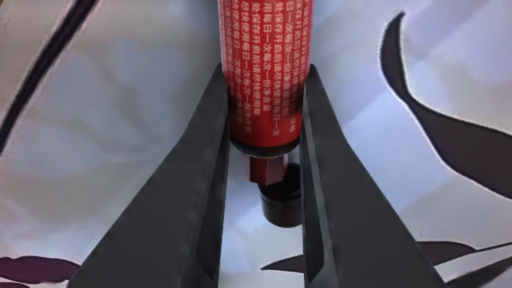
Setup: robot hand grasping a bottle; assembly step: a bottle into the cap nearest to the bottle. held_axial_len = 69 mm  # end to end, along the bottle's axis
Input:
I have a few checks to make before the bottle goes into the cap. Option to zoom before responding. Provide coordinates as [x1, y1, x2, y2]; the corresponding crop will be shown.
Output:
[130, 0, 370, 240]
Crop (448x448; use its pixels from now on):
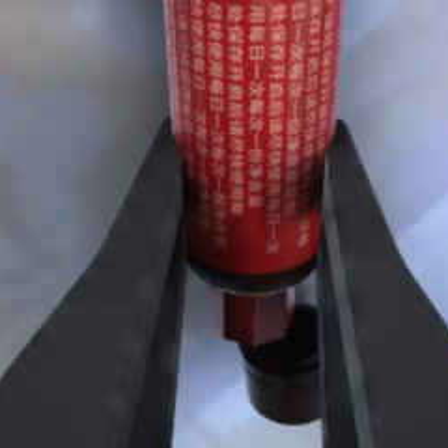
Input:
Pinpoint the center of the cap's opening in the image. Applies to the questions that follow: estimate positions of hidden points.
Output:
[289, 333]
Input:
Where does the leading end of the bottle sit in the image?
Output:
[251, 318]
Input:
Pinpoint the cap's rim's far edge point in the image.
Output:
[285, 307]
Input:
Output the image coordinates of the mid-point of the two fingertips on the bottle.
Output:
[254, 139]
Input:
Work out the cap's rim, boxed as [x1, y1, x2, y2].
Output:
[250, 307, 328, 361]
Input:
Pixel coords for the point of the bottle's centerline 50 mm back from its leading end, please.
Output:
[254, 62]
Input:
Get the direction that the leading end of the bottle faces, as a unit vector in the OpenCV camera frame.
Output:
[0.01, 0.79, 0.62]
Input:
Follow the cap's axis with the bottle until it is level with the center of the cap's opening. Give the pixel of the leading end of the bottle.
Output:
[255, 342]
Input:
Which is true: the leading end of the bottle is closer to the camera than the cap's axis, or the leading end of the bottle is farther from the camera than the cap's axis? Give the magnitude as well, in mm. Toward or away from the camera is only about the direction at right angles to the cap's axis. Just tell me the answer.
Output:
closer, 1 mm
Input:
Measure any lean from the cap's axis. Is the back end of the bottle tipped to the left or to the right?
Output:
right
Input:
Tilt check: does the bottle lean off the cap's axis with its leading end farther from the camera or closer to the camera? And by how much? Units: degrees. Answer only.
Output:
0 degrees
